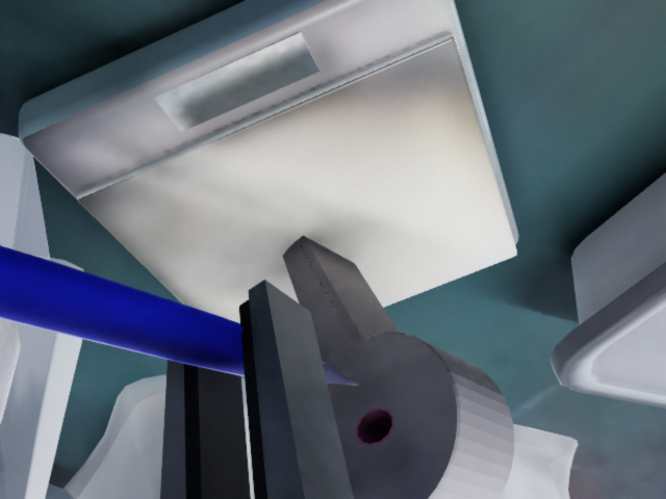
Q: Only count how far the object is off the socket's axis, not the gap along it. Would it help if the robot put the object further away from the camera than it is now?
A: Yes
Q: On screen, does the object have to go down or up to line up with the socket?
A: Down
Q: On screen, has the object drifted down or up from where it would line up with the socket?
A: Up
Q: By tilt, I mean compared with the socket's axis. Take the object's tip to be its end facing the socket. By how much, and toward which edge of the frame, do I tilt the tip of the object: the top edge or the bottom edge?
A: 2.9° toward the bottom edge
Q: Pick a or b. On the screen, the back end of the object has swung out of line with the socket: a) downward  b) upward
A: a
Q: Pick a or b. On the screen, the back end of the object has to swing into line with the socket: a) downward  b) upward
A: b
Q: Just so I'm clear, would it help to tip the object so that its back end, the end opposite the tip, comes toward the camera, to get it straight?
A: No
